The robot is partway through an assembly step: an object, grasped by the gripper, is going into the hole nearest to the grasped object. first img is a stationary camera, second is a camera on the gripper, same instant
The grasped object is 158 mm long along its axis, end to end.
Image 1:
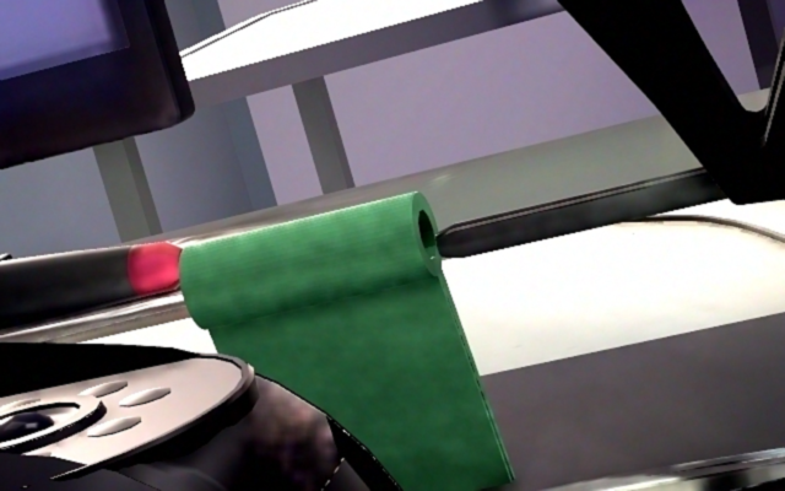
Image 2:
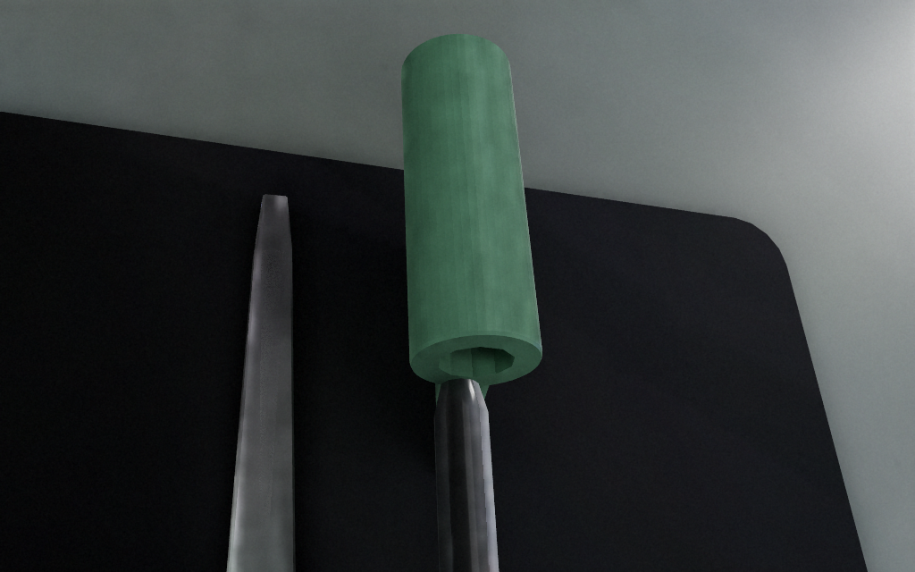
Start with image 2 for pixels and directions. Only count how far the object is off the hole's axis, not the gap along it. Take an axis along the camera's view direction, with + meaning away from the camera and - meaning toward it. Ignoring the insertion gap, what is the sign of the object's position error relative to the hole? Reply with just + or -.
+
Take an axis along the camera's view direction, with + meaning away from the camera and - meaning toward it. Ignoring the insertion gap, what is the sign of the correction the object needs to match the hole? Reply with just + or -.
-
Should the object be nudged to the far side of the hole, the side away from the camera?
No
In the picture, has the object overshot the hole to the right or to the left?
It has overshot to the left.
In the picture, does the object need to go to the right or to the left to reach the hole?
It needs to go to the right.
